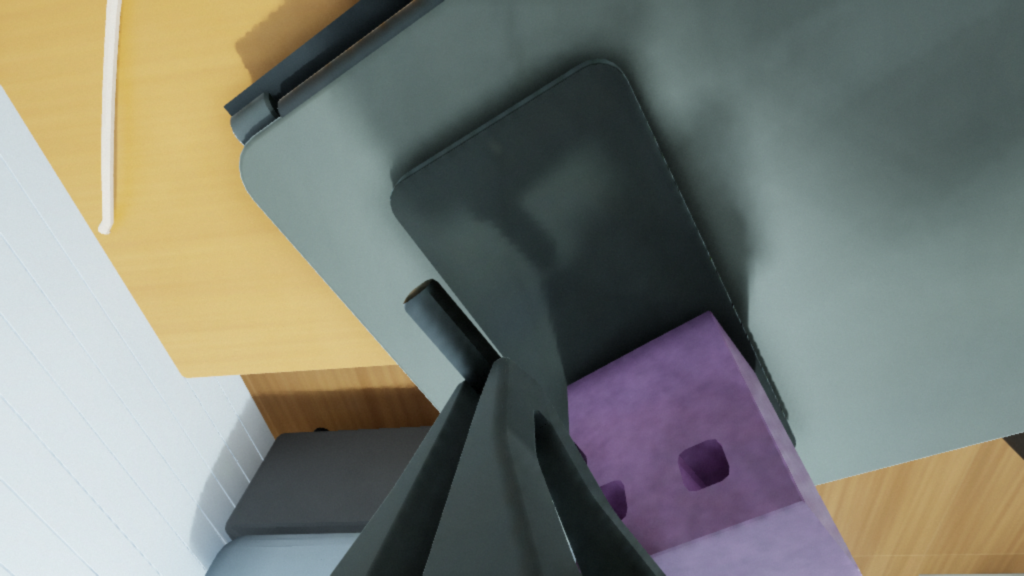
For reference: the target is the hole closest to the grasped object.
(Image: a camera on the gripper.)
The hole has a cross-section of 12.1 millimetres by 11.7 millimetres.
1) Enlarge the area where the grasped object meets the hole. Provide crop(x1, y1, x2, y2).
crop(550, 430, 660, 540)
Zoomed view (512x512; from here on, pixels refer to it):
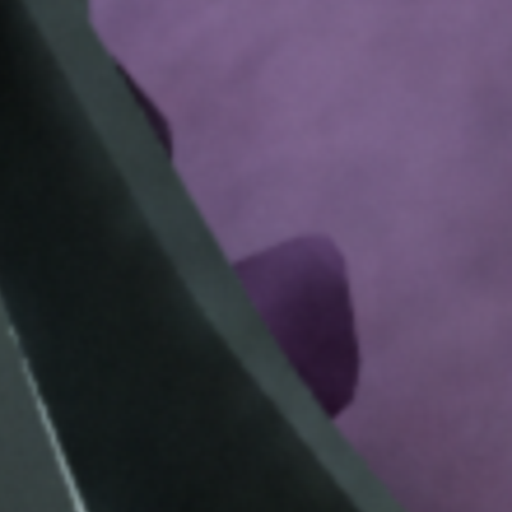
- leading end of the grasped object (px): (115, 200)
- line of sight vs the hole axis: 44.6°
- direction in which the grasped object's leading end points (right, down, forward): [0.61, 0.76, 0.23]
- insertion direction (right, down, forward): [0.63, 0.68, 0.37]
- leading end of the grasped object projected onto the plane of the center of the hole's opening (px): (262, 338)

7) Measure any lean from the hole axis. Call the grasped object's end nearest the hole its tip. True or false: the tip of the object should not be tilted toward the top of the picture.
False

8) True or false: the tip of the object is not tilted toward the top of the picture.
True

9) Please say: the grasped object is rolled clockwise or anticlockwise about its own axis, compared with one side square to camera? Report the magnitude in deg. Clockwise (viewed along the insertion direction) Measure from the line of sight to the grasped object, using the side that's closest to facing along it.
clockwise, 26.6°

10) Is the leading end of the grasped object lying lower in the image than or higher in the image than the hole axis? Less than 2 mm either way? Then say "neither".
neither

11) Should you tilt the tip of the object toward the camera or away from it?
away

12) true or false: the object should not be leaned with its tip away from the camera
false

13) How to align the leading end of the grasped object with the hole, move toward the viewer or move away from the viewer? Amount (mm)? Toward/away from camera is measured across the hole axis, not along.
0 mm

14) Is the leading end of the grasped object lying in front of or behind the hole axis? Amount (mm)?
0 mm
